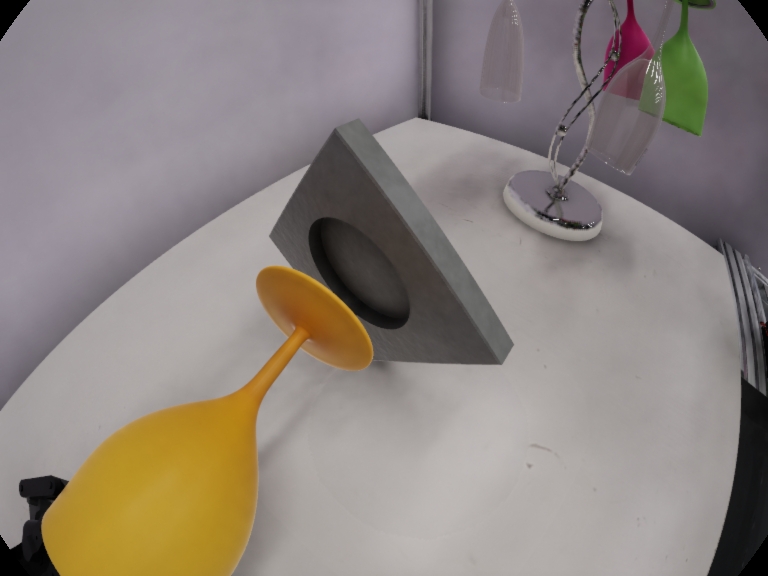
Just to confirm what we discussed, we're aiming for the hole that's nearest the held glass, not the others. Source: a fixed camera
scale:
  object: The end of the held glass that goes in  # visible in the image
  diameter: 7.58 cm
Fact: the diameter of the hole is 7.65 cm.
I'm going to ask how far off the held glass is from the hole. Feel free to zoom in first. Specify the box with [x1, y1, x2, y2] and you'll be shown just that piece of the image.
[50, 80, 520, 550]
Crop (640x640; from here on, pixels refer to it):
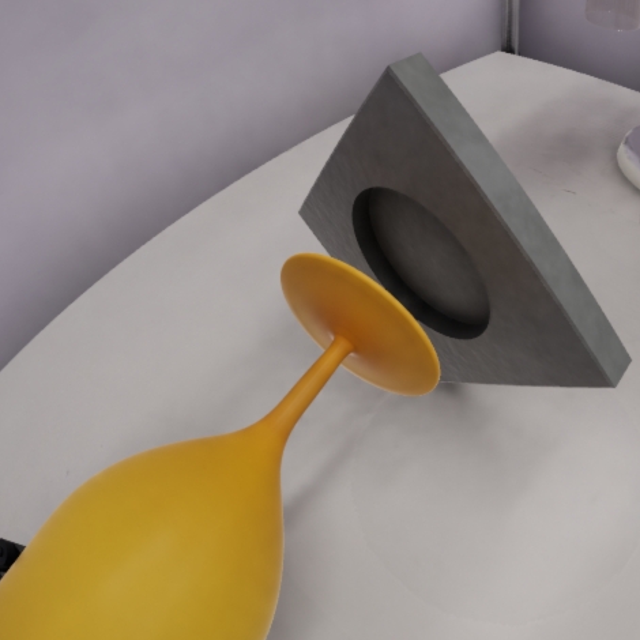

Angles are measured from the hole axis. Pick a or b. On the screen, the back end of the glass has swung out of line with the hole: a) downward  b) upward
a

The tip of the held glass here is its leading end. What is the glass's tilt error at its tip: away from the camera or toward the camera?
The tip is off by 9° away from the camera.

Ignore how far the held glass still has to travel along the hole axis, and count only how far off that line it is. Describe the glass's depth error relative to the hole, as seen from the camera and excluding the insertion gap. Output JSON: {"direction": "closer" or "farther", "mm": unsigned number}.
{"direction": "farther", "mm": 5.0}
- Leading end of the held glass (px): (356, 329)
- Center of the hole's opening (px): (414, 268)
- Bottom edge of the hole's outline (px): (474, 338)
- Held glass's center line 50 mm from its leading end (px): (275, 428)
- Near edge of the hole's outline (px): (453, 234)
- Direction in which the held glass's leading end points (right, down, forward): [0.46, -0.64, 0.61]
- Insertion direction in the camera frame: [0.63, -0.60, 0.49]
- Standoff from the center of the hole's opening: 3.40 cm
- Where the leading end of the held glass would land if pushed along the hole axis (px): (414, 277)
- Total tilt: 12°
